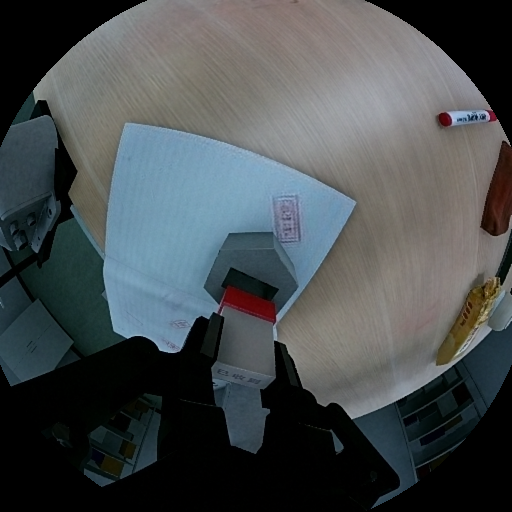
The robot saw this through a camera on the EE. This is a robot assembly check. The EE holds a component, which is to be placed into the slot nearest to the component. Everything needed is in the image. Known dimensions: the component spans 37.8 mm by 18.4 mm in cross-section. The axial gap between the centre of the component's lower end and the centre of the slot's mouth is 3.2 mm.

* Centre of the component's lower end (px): (247, 303)
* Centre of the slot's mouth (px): (249, 288)
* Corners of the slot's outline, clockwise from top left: (230, 266), (279, 289), (266, 306), (220, 286)
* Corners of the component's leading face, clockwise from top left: (228, 284), (275, 303), (264, 320), (220, 303)
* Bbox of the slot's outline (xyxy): [220, 266, 279, 306]
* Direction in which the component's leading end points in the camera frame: [0.03, -0.36, 0.93]
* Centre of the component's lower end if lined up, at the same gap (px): (249, 290)
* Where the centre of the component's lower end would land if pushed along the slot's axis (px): (247, 300)
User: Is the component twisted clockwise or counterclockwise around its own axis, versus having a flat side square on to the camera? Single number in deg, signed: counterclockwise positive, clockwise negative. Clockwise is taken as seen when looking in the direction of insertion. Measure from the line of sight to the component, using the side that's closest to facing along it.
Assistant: -17
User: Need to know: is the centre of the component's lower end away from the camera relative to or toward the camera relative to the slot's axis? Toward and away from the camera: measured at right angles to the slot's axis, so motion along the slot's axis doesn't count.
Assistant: Away
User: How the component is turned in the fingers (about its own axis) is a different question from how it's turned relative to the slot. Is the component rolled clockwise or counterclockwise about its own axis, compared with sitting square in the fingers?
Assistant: Counterclockwise
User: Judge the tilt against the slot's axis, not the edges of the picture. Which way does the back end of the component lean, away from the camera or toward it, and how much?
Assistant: Toward the camera, 5 degrees.
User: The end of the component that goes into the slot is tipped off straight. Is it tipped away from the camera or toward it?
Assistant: away
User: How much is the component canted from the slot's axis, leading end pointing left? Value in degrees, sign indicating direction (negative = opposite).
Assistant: 1
